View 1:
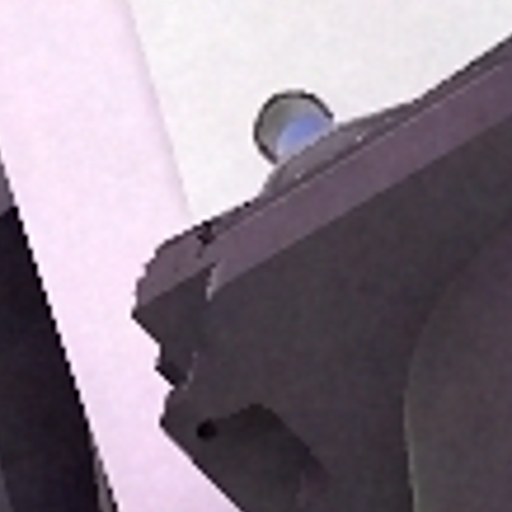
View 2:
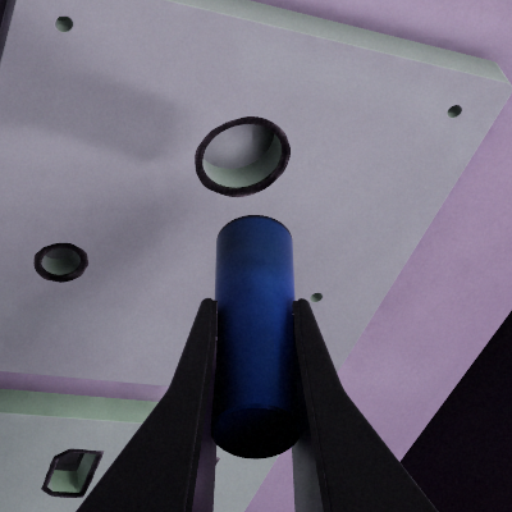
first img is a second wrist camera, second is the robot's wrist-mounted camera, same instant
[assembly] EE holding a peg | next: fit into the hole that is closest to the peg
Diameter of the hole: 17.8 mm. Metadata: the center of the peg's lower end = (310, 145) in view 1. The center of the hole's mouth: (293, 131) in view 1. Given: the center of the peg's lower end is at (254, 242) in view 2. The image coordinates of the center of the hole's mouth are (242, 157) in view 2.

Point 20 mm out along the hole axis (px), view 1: (294, 141)
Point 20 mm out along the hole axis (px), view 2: (262, 215)
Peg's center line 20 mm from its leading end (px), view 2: (254, 311)
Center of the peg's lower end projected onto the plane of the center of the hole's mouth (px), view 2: (231, 169)
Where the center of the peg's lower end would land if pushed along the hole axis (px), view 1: (308, 132)

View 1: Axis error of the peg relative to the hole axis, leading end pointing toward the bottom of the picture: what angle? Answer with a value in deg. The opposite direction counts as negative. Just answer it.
-10

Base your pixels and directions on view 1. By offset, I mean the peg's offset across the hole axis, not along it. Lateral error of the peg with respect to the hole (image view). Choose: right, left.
Right

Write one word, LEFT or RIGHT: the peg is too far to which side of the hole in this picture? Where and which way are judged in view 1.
RIGHT

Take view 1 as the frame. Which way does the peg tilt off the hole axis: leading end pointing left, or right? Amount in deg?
Left, 7 degrees

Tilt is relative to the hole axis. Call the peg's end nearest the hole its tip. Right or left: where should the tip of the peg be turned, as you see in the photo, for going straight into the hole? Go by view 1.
right

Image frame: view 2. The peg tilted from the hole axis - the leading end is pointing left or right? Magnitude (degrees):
Right, 12 degrees

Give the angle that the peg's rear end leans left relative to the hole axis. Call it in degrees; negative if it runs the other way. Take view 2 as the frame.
12
